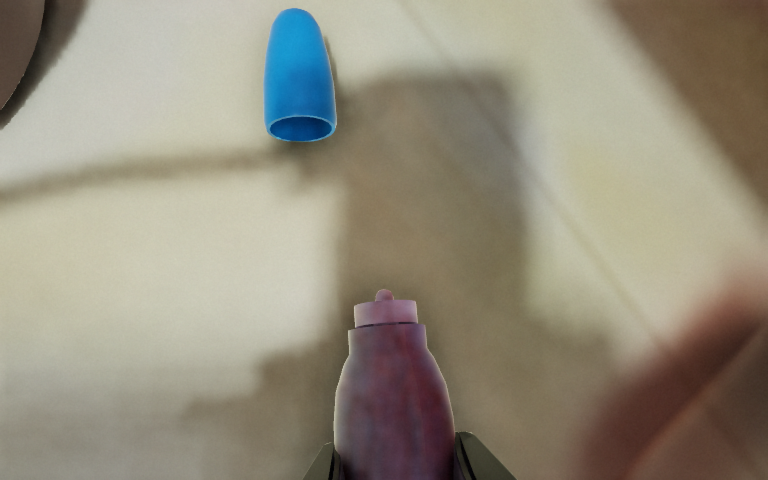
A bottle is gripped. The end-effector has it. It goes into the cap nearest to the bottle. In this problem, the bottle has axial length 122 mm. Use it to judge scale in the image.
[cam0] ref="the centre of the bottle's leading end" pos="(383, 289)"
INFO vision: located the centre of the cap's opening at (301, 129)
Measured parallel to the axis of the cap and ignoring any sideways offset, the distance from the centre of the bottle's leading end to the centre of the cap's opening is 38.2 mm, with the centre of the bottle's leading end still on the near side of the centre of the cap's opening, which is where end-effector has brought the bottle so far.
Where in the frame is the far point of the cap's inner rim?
(303, 141)
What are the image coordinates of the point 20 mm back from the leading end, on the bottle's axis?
(391, 390)
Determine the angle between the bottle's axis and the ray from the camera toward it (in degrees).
80.9
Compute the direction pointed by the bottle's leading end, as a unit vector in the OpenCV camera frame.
[-0.07, -0.96, 0.26]
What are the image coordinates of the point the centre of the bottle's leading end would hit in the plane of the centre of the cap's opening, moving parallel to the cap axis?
(369, 115)
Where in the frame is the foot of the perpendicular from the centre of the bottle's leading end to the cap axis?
(310, 296)
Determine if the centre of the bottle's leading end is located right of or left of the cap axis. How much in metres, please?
0.0156 m right
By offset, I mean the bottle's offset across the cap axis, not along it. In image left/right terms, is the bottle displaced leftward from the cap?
No
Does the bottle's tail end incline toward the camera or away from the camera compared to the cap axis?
Toward
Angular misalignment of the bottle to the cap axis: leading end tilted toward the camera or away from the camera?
Away
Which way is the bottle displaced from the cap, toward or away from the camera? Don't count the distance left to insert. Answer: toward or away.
toward
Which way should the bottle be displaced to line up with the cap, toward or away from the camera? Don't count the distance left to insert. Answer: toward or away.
away
